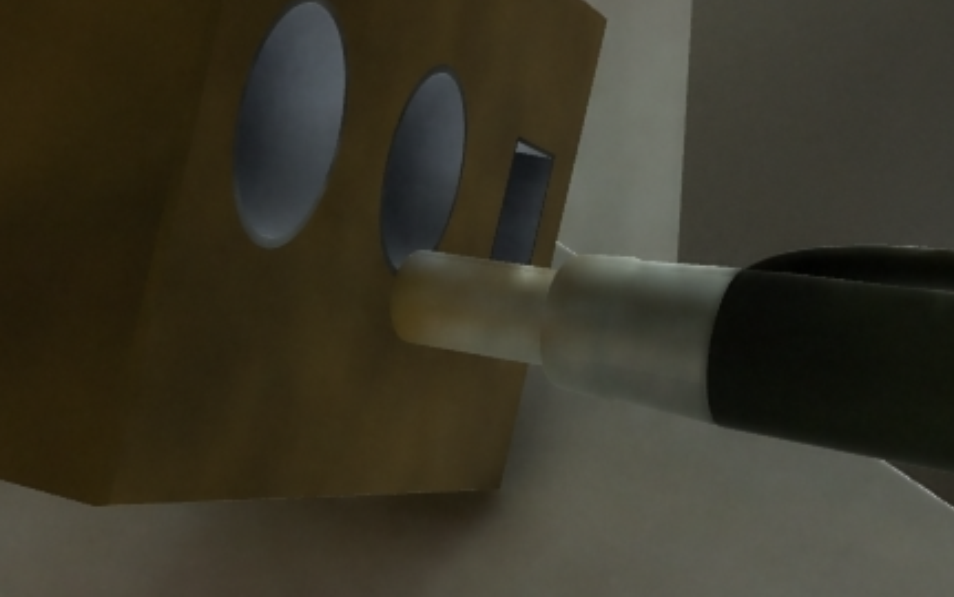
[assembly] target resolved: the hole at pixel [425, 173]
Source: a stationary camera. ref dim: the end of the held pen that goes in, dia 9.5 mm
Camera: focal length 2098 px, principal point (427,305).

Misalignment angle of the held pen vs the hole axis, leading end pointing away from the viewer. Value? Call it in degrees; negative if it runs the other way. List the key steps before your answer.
If it were straight, the held pen would be seen about 70° from end-on
It's seen about 63° from end-on
Its back end leans 70 - 63 = 7° toward the viewer, so its leading end points away from the viewer
=> 7
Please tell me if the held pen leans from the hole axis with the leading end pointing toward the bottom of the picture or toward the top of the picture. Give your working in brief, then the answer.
Leading end at (410,295)
30 mm back along its center line: (859,368)
If it were straight, that would be at (864,399)
The difference has a component of 30.4 px toward the top of the picture
At about 16.74 px/mm, that's 30.4 / 16.74 = 1.8 mm
Its back end leans asin(1.8 / 30) = 3° that way, so its leading end points toward the bottom of the picture
=> down
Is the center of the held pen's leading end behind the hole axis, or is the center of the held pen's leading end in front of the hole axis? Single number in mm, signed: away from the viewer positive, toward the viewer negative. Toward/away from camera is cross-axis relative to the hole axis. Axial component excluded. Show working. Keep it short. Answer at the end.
Leading end at (410,295), hole at (425,173)
Gap along the axis ≈ 2.3 mm
Pushed straight in, it lands at (378,288)
Its miss has a component of 21.1 px toward the viewer
Scale that way ≈ 5.34 px/mm
Offset = 21.1 / 5.34 = 4.0 mm
=> -4.0
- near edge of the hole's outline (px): (389,162)
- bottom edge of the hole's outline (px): (403,272)
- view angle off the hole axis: 70 degrees
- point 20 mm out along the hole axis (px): (711,232)
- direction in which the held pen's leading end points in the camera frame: [-0.89, -0.15, 0.44]
